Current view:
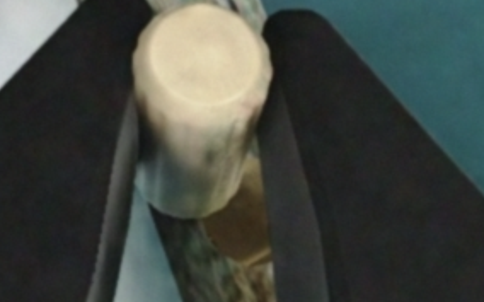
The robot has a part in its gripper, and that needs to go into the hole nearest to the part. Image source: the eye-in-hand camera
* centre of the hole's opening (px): (251, 210)
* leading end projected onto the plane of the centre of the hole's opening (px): (170, 187)

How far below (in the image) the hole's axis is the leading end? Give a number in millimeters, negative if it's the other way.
-1.2

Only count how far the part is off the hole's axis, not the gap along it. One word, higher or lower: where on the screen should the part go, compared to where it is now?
lower
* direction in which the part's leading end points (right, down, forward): [-0.05, 0.44, 0.89]
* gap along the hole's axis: 3.8 mm
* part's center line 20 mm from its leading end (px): (199, 80)
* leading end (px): (185, 172)

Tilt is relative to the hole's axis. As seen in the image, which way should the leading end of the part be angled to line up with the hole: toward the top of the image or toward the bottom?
bottom

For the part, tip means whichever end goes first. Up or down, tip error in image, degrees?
Up 1.9°

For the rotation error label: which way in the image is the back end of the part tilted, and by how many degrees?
Left, 15.2°

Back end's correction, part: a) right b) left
a
